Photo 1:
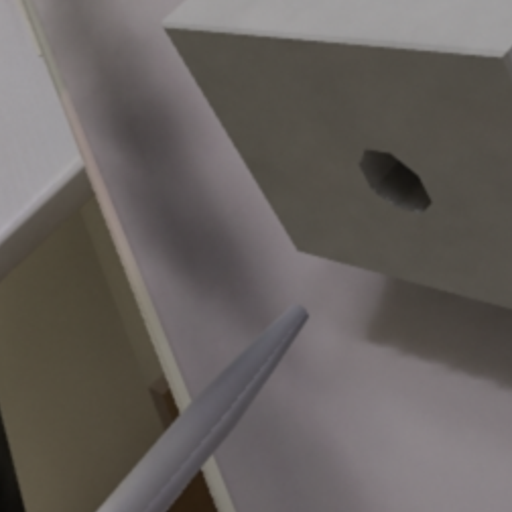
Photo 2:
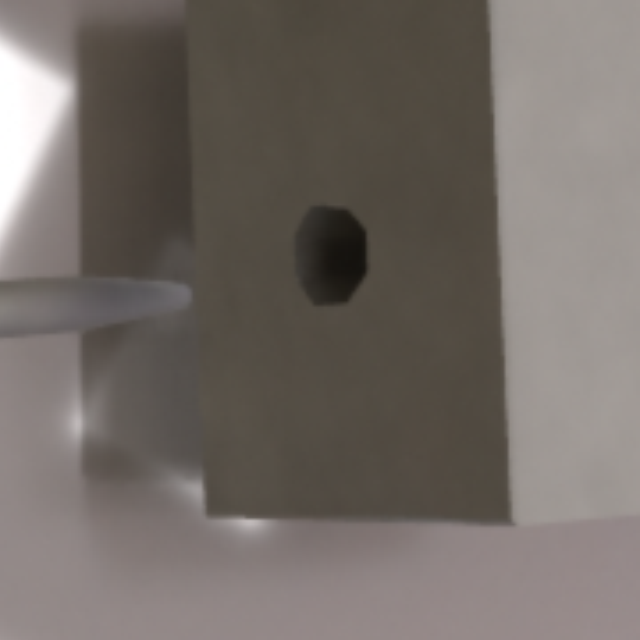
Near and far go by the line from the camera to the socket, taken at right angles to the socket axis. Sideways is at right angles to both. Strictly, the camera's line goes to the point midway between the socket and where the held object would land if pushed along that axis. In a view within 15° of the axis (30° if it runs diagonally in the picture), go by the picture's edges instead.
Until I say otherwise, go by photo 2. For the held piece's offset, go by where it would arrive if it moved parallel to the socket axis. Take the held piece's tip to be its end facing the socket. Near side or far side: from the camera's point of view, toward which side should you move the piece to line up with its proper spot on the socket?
Far side

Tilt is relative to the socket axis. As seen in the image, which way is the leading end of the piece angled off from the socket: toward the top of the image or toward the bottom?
top

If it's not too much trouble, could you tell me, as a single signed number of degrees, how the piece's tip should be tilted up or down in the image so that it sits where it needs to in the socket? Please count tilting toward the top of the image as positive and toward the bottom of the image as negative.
-3.1°

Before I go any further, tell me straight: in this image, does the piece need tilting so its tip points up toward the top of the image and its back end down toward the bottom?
No

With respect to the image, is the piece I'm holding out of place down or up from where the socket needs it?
down
